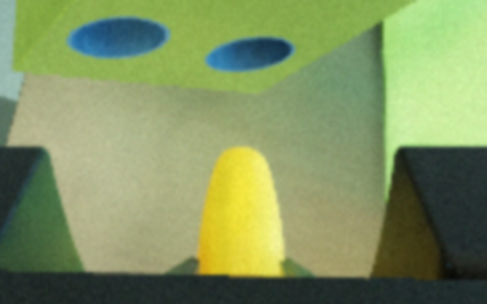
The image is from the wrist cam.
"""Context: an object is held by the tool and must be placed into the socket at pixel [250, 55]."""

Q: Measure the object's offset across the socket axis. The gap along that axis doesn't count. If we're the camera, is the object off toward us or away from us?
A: away from us

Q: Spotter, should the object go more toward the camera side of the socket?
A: Yes

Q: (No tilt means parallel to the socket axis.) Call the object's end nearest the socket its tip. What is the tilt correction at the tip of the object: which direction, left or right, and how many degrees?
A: Left, 9°

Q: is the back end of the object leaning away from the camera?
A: yes

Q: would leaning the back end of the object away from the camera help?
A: no

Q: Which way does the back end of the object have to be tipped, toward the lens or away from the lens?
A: Toward the lens

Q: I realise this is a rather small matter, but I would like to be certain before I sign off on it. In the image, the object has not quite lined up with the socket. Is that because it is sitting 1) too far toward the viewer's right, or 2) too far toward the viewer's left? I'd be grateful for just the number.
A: 2
